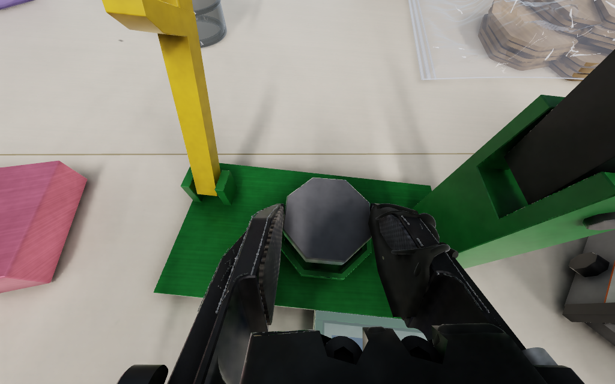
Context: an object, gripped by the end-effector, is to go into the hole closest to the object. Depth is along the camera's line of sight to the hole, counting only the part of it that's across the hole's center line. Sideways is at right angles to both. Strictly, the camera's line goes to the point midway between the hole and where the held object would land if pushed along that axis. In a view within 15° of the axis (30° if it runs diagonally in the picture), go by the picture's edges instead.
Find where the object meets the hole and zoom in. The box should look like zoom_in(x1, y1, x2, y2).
zoom_in(250, 180, 400, 330)
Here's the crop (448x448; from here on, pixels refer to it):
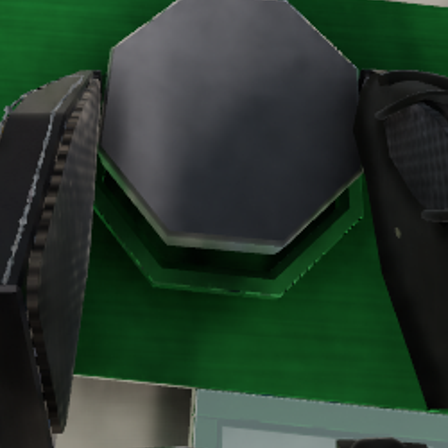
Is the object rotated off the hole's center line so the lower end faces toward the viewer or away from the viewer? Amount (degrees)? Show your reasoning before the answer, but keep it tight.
If it were straight, the object would be seen about 24° from end-on
It's seen about 18° from end-on
Its upper end leans 24 - 18 = 6° toward the viewer, so its lower end points away from the viewer
=> away, 6°
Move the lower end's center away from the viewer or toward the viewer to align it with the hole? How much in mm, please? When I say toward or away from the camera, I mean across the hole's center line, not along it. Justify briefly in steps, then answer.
Lower end at (225, 127), hole at (223, 144)
Gap along the axis ≈ 7.4 mm
Pushed straight in, it lands at (220, 141)
Its miss has a component of 1.8 px away from the viewer
Scale that way ≈ 4.74 px/mm
Offset = 1.8 / 4.74 = 0.4 mm
=> toward, 0.4 mm
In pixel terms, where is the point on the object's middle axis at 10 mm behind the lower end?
(231, 109)
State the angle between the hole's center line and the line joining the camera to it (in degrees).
22°
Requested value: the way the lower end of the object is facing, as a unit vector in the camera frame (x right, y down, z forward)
[-0.01, 0.43, 0.90]
